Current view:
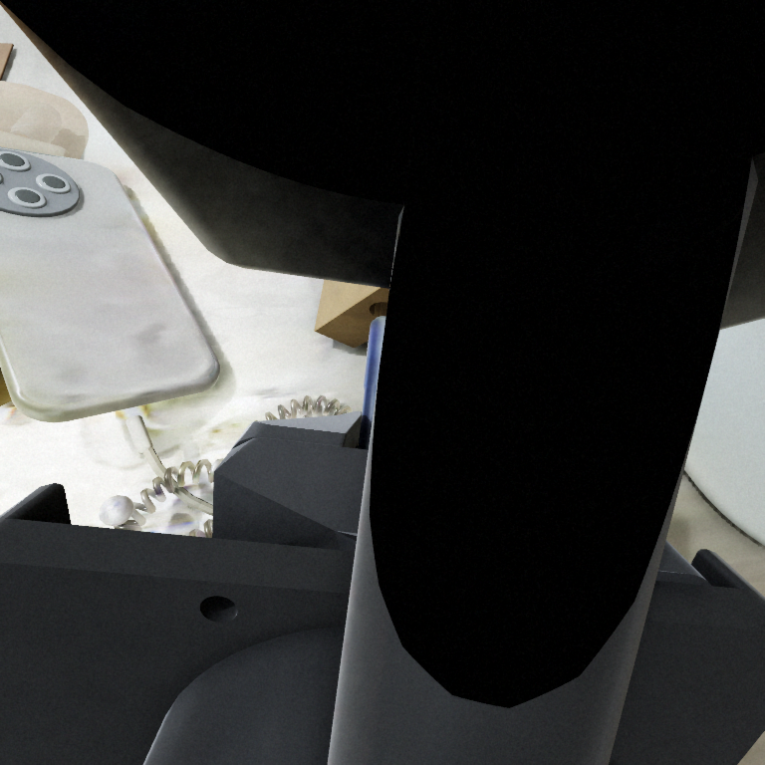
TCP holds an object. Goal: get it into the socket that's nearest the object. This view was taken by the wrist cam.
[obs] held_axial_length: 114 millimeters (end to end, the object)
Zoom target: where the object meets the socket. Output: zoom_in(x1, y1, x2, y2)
zoom_in(340, 260, 440, 360)
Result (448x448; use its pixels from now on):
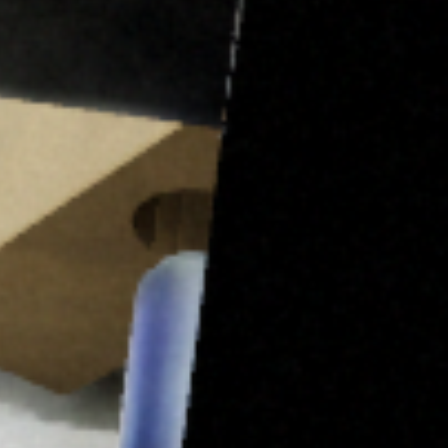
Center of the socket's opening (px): x=206, y=232
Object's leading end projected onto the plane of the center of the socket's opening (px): x=204, y=253
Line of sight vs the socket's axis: 59°
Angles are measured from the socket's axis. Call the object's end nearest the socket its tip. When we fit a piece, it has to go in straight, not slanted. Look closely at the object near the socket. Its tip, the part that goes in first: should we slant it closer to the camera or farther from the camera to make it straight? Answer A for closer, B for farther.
A
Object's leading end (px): x=201, y=280
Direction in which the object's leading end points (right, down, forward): [0.08, -0.89, 0.45]
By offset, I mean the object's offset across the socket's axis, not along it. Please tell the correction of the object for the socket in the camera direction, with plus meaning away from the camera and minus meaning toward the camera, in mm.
-4.2 mm
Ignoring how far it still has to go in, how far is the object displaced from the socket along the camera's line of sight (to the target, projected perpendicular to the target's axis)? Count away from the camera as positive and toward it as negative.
+4.2 mm
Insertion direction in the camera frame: [0.11, -0.93, 0.34]
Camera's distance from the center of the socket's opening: 16.7 cm
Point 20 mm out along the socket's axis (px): x=184, y=412
